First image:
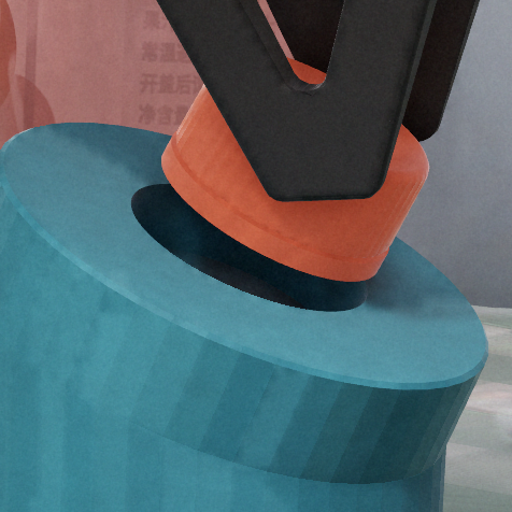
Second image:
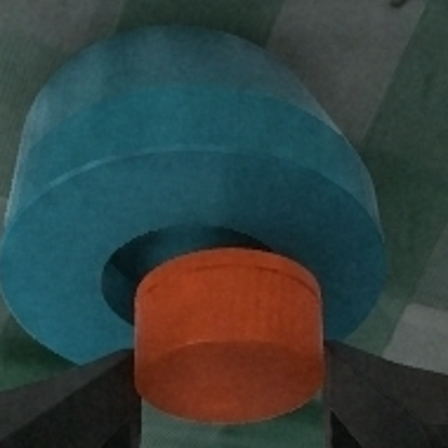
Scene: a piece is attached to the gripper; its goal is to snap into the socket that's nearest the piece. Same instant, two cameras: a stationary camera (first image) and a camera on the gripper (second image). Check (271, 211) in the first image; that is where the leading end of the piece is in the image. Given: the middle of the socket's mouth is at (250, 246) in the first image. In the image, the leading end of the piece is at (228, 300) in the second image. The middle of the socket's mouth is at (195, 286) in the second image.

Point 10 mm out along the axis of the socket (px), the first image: (279, 181)
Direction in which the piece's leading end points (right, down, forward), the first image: [-0.49, 0.82, 0.30]
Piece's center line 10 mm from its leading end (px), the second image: (229, 351)
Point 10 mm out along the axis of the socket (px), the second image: (194, 332)
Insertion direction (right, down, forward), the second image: [-0.05, -0.70, 0.71]
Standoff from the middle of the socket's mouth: 4 mm
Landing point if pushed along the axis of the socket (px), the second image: (228, 284)
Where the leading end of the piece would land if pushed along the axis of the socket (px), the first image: (261, 234)

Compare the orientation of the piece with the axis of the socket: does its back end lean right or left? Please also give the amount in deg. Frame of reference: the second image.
0.1° left

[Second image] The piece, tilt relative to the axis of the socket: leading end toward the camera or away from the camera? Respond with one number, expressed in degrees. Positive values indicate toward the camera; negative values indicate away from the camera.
5.2

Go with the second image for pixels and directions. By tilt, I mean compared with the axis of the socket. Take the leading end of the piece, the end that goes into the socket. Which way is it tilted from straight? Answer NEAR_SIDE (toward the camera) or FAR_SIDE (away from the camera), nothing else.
NEAR_SIDE

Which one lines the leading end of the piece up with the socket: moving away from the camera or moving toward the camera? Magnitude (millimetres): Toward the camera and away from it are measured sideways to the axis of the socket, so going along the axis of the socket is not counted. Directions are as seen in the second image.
0 mm

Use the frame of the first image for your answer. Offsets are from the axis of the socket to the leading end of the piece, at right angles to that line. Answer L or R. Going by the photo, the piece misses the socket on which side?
R

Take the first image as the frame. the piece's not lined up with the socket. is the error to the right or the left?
to the right
